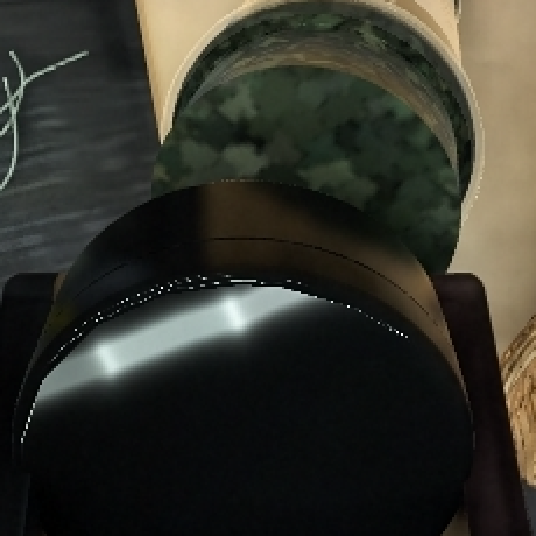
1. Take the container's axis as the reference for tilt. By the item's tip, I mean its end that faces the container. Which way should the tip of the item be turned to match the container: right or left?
Right
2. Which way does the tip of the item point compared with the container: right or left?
Left
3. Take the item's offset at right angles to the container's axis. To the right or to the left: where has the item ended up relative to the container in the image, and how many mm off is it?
To the left, 2 mm
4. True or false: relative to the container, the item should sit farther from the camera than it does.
False
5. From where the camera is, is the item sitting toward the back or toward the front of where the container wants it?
back
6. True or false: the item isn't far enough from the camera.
False
